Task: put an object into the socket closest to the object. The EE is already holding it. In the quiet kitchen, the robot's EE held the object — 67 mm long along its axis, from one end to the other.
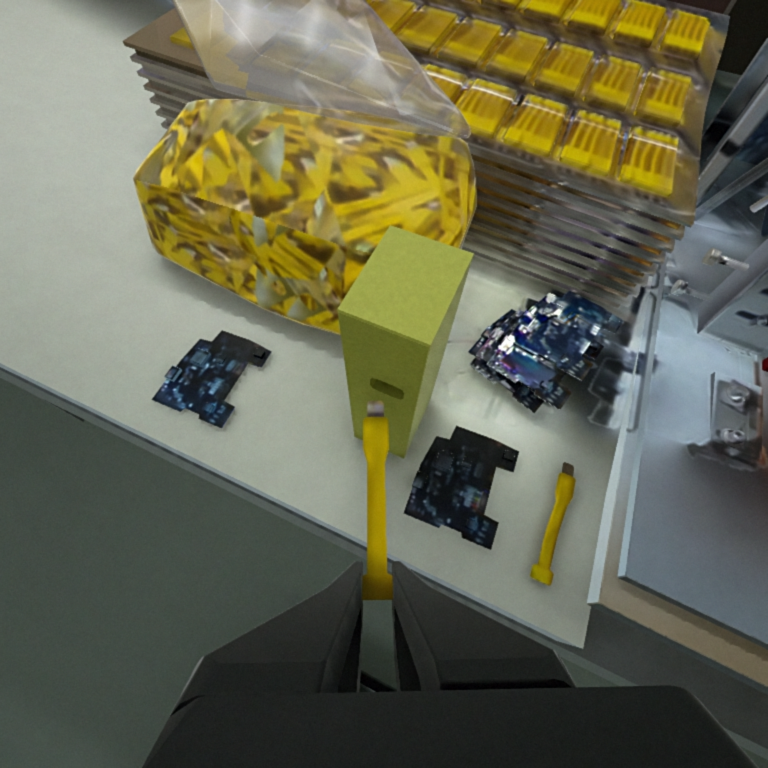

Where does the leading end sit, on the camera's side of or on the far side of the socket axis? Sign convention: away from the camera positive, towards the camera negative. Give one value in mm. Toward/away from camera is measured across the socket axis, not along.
-7.1

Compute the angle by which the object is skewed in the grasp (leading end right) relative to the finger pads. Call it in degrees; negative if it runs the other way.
0

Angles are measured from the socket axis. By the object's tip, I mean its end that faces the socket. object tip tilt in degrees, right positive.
-25

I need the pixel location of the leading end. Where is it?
(375, 401)

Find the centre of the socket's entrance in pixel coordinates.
(386, 388)

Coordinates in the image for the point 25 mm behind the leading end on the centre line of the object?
(376, 465)

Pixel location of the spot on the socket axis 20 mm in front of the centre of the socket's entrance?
(365, 430)

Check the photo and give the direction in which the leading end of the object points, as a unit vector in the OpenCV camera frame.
[-0.02, -0.89, 0.45]
